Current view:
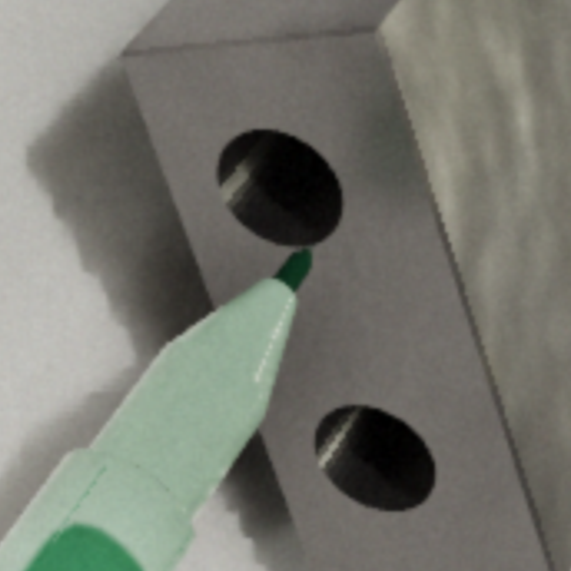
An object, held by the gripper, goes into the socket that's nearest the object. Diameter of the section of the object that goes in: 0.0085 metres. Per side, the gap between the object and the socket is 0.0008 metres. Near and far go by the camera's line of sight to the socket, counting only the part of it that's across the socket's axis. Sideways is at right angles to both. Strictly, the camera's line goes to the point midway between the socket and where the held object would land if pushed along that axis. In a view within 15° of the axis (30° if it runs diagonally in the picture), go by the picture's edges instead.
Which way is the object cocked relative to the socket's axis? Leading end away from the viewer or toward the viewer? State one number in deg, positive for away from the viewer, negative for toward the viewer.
-15.5
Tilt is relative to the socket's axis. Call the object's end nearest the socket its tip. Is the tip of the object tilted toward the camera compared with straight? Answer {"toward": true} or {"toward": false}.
{"toward": true}
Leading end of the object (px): x=313, y=243
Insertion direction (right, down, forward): [0.44, -0.52, 0.73]
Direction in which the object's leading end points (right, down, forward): [0.52, -0.68, 0.53]
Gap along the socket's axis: 4.4 mm
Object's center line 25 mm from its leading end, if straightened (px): x=157, y=451
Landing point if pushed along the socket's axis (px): x=338, y=210
